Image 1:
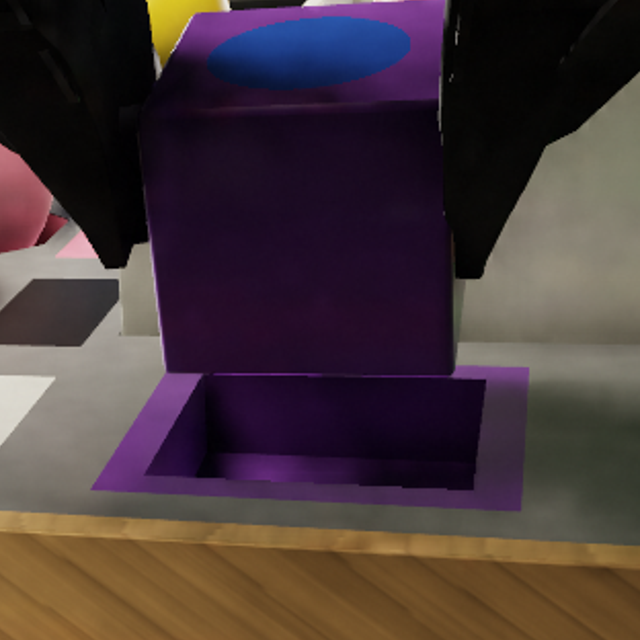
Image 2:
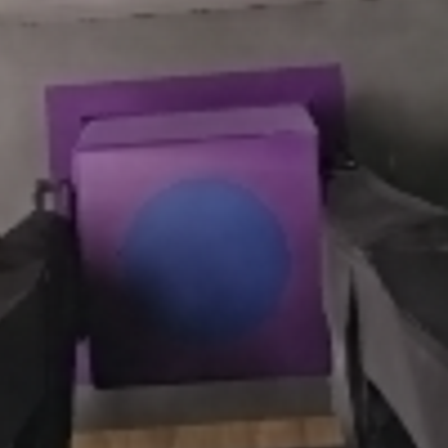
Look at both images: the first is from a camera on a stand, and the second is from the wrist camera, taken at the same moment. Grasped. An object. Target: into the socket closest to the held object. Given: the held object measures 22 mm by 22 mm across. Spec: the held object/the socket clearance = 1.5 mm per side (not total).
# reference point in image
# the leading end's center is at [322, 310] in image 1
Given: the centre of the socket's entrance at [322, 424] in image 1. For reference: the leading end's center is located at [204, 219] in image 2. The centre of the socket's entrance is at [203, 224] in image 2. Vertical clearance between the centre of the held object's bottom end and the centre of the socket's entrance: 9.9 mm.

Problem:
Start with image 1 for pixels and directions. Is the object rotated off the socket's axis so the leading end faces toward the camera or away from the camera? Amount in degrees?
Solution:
away, 11°
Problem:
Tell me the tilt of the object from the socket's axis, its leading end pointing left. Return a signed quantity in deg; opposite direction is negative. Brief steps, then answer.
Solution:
Leading end at [322, 310]
20 mm back along its center line: [308, 77]
If it were straight, that would be at [319, 62]
The difference has a component of 10.8 px left
At about 13.4 px/mm, that's 10.8 / 13.4 = 0.8 mm
Its tail end leans asin(0.8 / 20) = 2° that way, so its leading end points right
So: -2
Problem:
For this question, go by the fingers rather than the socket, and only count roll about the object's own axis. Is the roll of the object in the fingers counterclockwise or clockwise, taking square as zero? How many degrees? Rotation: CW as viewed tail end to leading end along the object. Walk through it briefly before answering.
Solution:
Across its leading end, its midline runs from [189, 310] to [463, 310]
Square in the fingers, that would run from [189, 308] to [462, 311]
So it's rolled about 1° counterclockwise
So: counterclockwise, 1°
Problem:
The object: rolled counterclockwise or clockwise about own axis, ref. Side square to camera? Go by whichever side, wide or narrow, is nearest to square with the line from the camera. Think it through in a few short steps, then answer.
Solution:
Across its leading end, its midline runs from [189, 310] to [463, 310]
Square to the camera, that would run from [187, 319] to [462, 300]
So it's rolled about 9° clockwise
So: clockwise
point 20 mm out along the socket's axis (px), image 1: [319, 189]
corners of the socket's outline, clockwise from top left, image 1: [203, 371], [490, 380], [471, 491], [138, 474]
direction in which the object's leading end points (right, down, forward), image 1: [0.16, 0.85, 0.51]
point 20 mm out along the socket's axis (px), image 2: [203, 218]
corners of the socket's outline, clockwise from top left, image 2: [78, 115], [315, 101], [331, 337], [90, 350]
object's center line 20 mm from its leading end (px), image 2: [204, 257]
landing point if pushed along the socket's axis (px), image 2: [203, 222]
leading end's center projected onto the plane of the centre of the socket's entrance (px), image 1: [323, 424]
